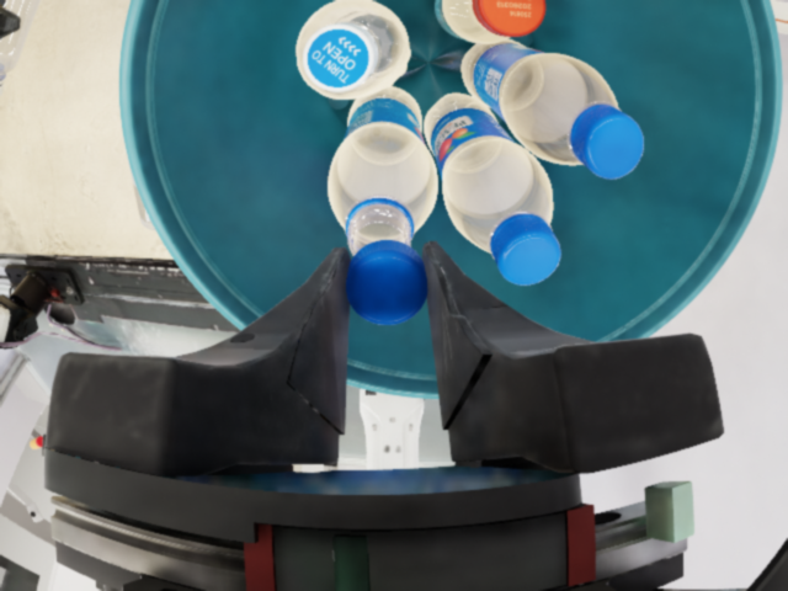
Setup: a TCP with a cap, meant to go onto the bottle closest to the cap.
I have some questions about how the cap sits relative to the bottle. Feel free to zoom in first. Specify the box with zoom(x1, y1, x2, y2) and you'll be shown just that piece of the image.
zoom(310, 190, 480, 360)
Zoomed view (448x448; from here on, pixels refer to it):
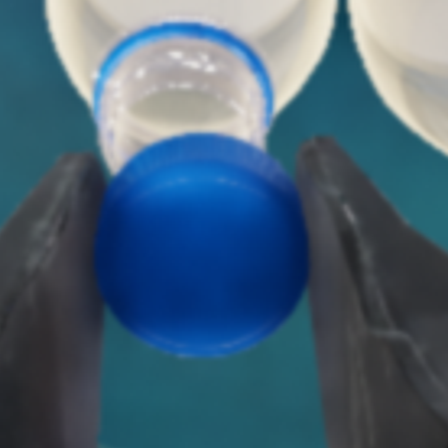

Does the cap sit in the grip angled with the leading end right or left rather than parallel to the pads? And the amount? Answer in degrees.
Left, 1°

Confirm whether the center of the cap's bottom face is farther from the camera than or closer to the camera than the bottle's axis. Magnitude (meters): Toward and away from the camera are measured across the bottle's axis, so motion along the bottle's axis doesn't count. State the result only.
Farther, 0.0024 m

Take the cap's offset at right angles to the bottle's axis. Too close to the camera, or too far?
Too far.

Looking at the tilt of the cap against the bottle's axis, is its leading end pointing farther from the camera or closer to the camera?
Farther

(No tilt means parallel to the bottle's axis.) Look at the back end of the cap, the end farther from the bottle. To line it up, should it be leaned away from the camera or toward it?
Away

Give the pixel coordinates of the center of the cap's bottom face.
(201, 230)

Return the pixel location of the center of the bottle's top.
(181, 148)

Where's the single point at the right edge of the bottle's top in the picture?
(259, 150)

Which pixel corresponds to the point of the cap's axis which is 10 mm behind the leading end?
(202, 260)

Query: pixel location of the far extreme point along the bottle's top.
(179, 210)

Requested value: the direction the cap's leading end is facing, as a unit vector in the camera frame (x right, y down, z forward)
[-0.02, -0.46, 0.89]

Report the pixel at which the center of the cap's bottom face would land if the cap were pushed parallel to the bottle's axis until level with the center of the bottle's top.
(202, 161)

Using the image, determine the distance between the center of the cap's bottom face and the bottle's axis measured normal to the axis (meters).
0.0042 m
